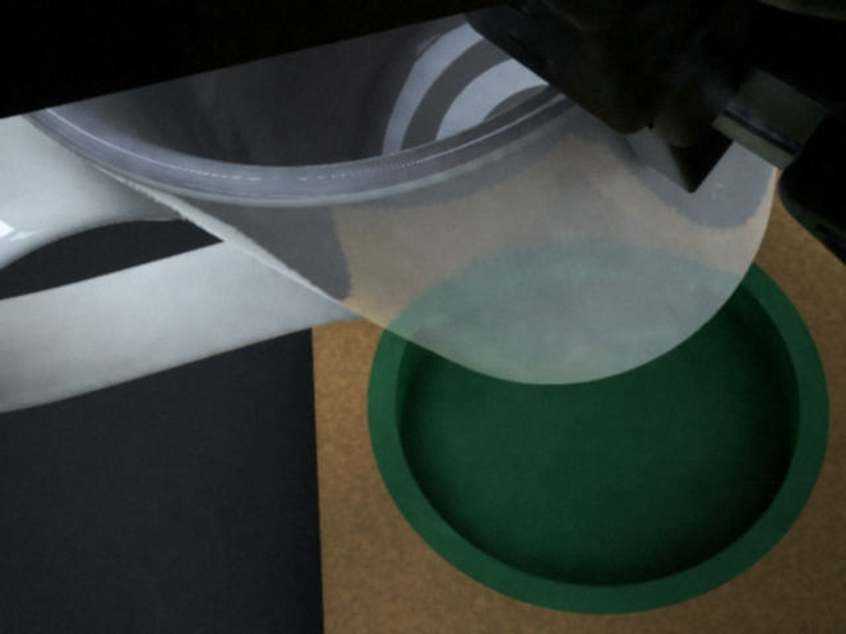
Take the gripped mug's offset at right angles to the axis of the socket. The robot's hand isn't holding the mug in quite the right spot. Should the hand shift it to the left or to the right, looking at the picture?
It should shift it to the right.
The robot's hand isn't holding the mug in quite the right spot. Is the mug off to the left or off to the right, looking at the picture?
It's off to the left.
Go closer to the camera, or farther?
Closer.
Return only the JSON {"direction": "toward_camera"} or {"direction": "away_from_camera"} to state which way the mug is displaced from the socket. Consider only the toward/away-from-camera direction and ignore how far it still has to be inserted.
{"direction": "away_from_camera"}
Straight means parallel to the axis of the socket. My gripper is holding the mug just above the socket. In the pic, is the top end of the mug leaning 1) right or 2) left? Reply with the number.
2
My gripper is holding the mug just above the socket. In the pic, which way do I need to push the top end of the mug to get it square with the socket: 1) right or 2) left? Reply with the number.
1
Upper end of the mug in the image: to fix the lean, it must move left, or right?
right
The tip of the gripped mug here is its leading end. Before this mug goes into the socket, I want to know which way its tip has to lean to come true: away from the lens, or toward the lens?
Toward the lens
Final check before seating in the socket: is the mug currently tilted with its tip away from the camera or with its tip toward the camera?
It is tilted with its tip 17° away from the camera.
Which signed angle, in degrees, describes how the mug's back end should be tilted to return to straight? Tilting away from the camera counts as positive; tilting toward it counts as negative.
+17°
